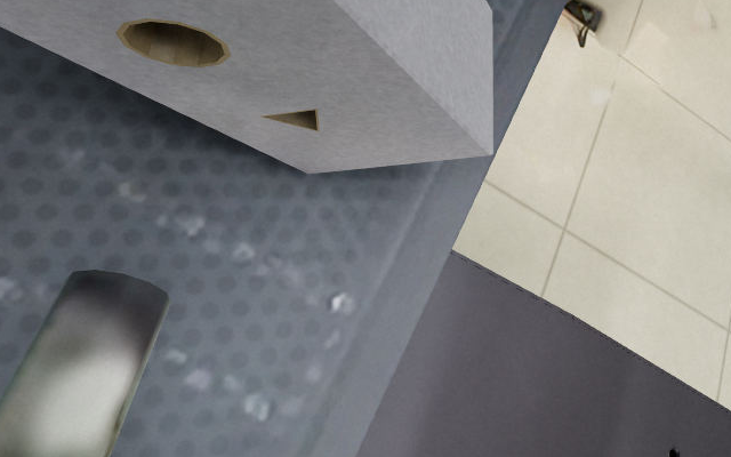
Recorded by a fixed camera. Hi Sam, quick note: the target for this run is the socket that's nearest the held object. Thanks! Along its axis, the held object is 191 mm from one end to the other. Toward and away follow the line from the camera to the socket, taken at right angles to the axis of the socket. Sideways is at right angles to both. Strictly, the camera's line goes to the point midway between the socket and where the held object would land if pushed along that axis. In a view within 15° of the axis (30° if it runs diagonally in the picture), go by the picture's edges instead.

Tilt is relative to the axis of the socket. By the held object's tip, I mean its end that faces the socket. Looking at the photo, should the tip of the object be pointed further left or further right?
It should be pointed further left.
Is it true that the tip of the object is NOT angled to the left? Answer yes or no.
yes
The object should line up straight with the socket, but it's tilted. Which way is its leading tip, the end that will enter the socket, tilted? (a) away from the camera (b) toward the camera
a
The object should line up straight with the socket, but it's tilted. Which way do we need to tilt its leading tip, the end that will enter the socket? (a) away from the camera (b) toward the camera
b
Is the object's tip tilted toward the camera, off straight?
No.
